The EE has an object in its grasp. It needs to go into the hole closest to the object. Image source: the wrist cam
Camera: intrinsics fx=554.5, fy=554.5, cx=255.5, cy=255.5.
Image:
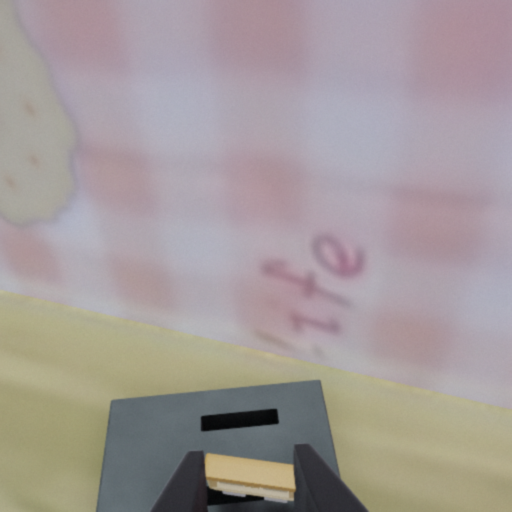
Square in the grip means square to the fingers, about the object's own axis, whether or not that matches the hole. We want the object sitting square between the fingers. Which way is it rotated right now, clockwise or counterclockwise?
Right now it's rotated clockwise, by 12°.

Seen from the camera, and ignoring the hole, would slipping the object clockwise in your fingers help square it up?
No

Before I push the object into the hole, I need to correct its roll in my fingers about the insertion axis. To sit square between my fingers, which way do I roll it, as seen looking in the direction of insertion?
Counterclockwise

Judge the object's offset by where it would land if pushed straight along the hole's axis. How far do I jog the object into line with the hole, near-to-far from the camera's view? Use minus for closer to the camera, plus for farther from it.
+2.2 mm

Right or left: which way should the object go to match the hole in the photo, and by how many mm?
Left, 2.1 mm

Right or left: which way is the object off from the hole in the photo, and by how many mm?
Right, 2.1 mm

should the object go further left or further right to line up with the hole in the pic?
further left

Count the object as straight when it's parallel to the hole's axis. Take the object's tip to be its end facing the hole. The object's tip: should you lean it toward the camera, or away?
toward

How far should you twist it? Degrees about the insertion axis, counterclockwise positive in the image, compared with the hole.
+13
